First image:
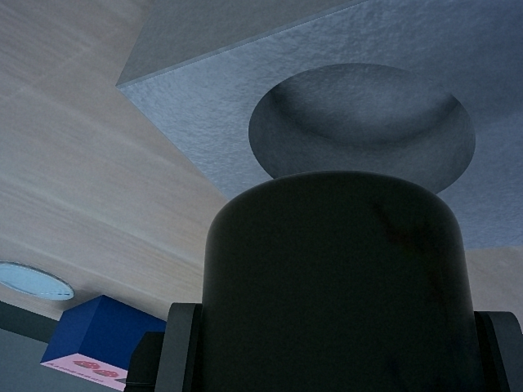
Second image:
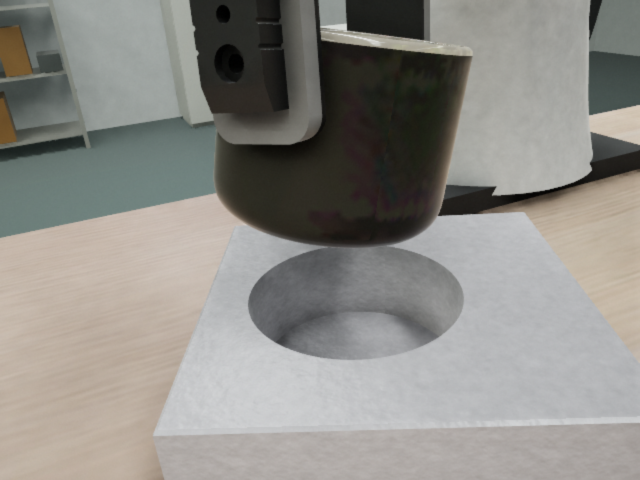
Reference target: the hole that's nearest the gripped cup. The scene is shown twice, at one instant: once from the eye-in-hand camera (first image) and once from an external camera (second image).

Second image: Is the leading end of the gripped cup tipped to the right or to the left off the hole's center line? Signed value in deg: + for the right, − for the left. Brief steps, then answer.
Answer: Leading end at [324, 213]
30 mm back along its center line: [339, 95]
If it were straight, that would be at [316, 96]
The difference has a component of 22.7 px to the right
At about 4.21 px/mm, that's 22.7 / 4.21 = 5.4 mm
Its tail end leans asin(5.4 / 30) = 10° that way, so its leading end points to the left
Answer: -10
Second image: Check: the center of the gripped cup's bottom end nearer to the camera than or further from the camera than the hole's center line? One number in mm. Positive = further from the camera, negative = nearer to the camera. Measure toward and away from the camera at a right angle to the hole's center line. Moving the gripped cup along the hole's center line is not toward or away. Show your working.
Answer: The second image: leading end at [324, 213], hole at [354, 292]
The first image: leading end at [329, 218], hole at [356, 149]
Let g be the gap along the axis, d the offset away from the second image's camera, and s the offset to the right in the second image
s ≈ -6.9 mm
In the second image it looks 20.8 mm out along the axis: 0.85 g + 0.53 d + 0.01 s = 20.8
In the first image it looks -4.8 mm across the axis (right is positive): 0.9 d + 0.43 s = -4.8
Solving: g = 25.8 mm, d = -2.0 mm
Answer: -2.0
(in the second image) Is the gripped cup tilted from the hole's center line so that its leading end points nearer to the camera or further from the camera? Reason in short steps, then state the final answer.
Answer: If it were straight, the gripped cup would be seen about 66° from end-on
It's seen about 71° from end-on
Its tail end leans 71 - 66 = 5° further from the camera, so its leading end points nearer to the camera
Answer: Nearer
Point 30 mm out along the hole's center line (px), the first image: [347, 246]
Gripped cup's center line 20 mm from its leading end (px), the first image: [333, 301]
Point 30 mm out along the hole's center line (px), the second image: [350, 194]
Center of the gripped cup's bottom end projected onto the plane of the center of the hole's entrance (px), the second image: [330, 297]
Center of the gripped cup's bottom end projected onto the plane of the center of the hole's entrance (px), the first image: [339, 134]
